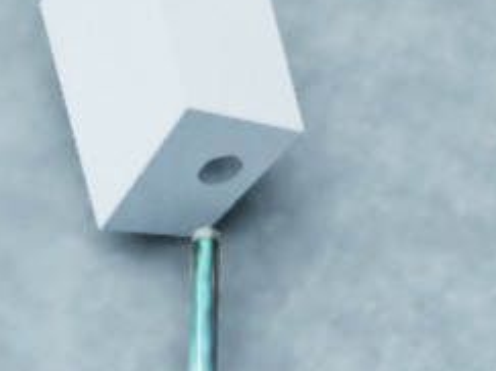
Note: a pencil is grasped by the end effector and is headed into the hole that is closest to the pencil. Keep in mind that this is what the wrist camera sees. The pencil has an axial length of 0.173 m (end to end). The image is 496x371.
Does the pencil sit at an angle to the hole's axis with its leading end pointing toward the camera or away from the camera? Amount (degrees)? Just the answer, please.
away, 2.8°
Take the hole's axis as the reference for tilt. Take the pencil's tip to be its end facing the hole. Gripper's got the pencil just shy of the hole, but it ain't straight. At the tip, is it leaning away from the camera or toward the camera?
Away
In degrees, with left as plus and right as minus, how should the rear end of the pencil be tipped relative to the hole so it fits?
-15.3°
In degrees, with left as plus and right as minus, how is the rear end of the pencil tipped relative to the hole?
+15.3°
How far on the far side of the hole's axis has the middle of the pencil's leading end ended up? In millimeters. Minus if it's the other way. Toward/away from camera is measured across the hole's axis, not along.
8
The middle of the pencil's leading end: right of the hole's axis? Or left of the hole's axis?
left
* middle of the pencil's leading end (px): (206, 232)
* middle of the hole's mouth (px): (220, 170)
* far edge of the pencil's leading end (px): (208, 239)
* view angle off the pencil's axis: 63.0°
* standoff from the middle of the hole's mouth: 8 mm
